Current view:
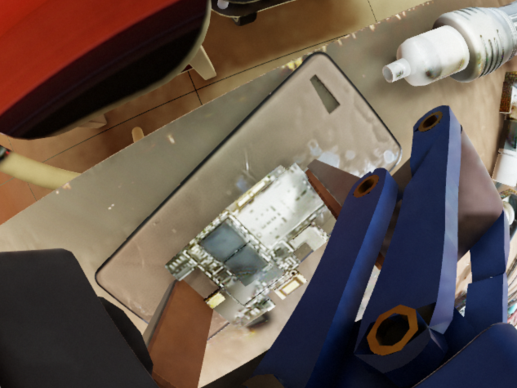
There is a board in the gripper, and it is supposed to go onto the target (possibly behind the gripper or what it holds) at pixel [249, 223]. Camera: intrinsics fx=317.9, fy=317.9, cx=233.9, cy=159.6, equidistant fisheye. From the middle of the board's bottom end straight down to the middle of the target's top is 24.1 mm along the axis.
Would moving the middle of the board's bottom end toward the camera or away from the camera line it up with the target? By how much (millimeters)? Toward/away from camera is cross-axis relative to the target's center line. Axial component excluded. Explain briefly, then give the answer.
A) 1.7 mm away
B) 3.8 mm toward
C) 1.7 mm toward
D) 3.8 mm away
Leading end at (260, 254), target at (249, 223)
Gap along the axis ≈ 24.1 mm
Pushed straight on, it lands at (251, 230)
Its miss has a component of 7.3 px away from the camera
Scale that way ≈ 1.92 px/mm
Offset = 7.3 / 1.92 = 3.8 mm
So: B
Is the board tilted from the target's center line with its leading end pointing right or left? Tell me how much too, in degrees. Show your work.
Leading end at (260, 254)
10 mm back along its center line: (262, 267)
If it were straight, that would be at (265, 266)
The difference has a component of 3.0 px left
At about 2.68 px/mm, that's 3.0 / 2.68 = 1.1 mm
Its tail end leans asin(1.1 / 10) = 6° that way, so its leading end points right
So: right, 6°
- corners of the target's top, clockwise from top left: (320, 43), (407, 154), (191, 353), (87, 280)
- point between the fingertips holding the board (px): (255, 238)
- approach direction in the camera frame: [-0.10, -0.19, 0.98]
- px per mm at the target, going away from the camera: 1.9
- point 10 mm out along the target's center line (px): (252, 232)
